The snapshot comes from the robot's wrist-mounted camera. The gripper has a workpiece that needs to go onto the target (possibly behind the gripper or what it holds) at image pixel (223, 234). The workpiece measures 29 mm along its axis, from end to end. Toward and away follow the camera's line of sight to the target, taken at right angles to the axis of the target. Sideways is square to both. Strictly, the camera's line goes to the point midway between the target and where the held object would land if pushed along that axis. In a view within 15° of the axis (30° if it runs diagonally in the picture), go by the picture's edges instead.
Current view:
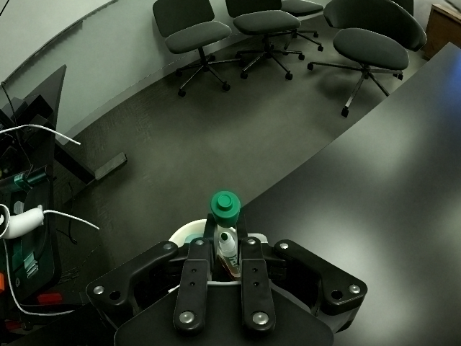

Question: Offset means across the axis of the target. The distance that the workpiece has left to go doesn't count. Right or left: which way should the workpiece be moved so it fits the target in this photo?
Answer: left

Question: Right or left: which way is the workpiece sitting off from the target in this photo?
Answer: right

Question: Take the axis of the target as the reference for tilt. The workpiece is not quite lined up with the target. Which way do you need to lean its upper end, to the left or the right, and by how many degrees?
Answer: To the left, 9°
